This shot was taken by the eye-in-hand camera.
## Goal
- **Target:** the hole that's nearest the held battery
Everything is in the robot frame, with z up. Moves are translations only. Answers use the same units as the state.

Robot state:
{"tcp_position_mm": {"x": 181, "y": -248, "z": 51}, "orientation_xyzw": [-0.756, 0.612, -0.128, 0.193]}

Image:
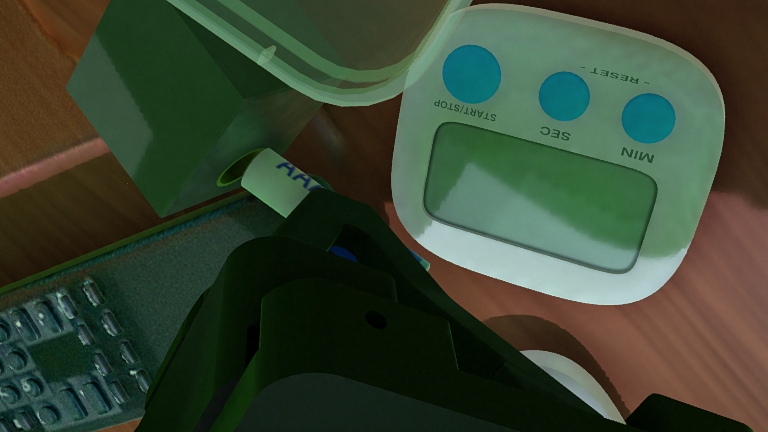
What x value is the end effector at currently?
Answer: 181
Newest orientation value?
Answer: [-0.756, 0.612, -0.128, 0.193]
